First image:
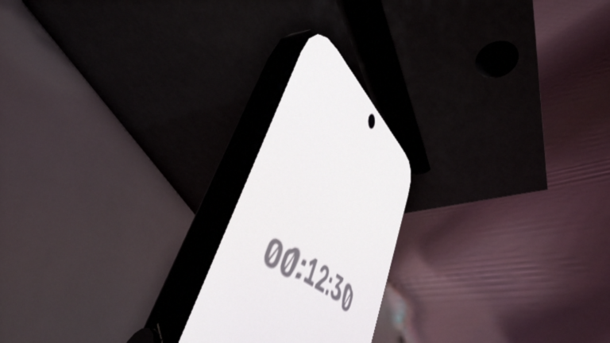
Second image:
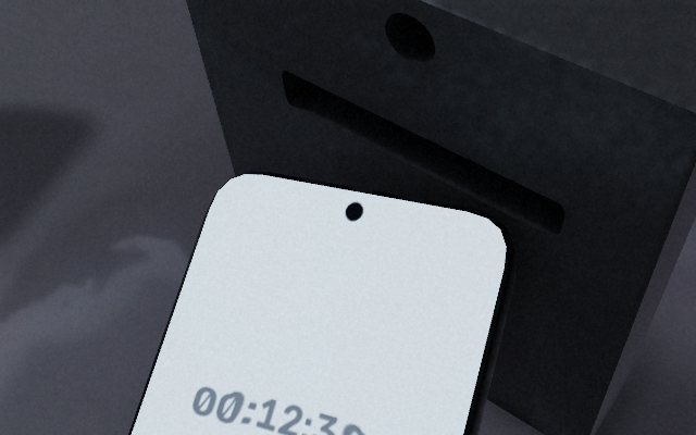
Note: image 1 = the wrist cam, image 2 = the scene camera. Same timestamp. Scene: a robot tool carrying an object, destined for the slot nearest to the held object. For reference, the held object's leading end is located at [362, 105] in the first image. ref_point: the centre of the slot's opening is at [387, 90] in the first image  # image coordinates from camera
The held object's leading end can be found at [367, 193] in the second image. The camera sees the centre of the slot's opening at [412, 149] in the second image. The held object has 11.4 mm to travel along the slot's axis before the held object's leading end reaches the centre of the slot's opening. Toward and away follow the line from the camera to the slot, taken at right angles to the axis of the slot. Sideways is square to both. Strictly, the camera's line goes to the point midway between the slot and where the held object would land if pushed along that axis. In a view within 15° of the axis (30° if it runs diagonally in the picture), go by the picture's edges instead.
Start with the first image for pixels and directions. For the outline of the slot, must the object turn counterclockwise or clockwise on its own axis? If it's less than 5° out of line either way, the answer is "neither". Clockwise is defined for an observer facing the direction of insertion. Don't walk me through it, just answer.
neither
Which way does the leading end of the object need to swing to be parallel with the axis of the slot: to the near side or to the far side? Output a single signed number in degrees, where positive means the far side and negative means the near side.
23
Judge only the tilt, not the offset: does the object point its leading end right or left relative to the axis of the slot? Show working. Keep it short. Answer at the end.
Leading end at [362, 105]
50 mm back along its center line: [308, 270]
If it were straight, that would be at [351, 239]
The difference has a component of 48.4 px left
At about 4.49 px/mm, that's 48.4 / 4.49 = 10.8 mm
Its tail end leans asin(10.8 / 50) = 12° that way, so its leading end points right
Answer: right
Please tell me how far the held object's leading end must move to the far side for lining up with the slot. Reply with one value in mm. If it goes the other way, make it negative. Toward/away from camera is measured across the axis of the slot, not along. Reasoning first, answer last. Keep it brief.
The first image: leading end at [362, 105], slot at [387, 90]
The second image: leading end at [367, 193], slot at [412, 149]
Let g be the gap along the axis, d the offset away from the first image's camera, and s the offset to the right in the first image
s ≈ -7.3 mm
In the first image it looks 3.8 mm out along the axis: 0.5 g + 0.86 d + 0.05 s = 3.8
In the second image it looks 13.6 mm out along the axis: 0.84 g - 0.07 d - 0.53 s = 13.6
Solving: g = 11.4 mm, d = -1.8 mm
Answer: 1.8
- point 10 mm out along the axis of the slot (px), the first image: [387, 108]
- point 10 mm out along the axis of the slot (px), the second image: [385, 179]
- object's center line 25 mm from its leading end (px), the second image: [335, 302]
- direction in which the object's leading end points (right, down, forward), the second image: [0.28, -0.93, 0.26]
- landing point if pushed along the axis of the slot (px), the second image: [397, 160]
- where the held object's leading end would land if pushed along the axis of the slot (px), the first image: [364, 85]
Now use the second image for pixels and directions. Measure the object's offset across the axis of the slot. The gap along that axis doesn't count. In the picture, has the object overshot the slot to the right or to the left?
It has overshot to the left.
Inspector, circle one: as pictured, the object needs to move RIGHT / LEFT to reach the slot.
Right
